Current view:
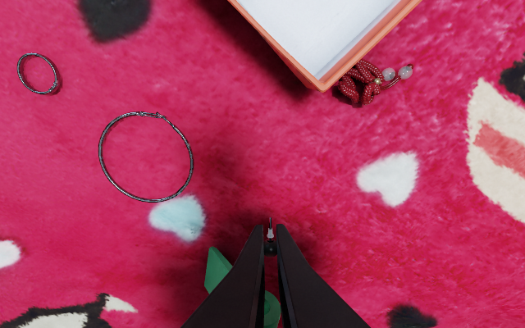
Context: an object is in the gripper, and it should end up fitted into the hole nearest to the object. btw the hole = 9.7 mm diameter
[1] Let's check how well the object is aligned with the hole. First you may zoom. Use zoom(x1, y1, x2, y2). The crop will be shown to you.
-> zoom(180, 168, 340, 328)
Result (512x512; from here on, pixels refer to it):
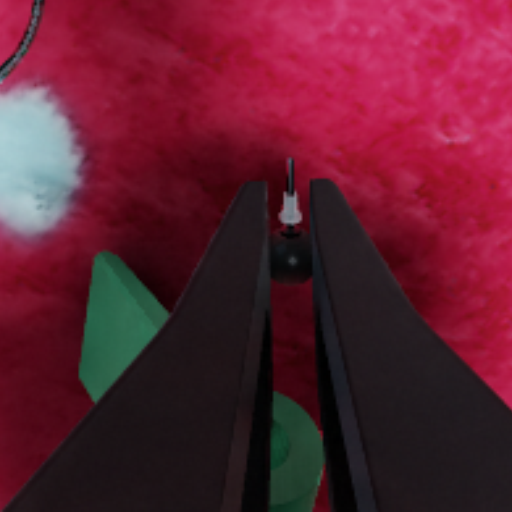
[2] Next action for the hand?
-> Tilt the object's back end 11° to the right, pivoting on its leading end. Then slide it straight in.
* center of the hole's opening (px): (257, 441)
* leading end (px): (290, 280)
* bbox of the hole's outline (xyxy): [224, 413, 290, 471]
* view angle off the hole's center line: 43°
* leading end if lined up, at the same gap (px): (294, 282)
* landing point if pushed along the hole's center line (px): (254, 439)
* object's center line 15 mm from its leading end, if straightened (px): (312, 185)
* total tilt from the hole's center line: 11°
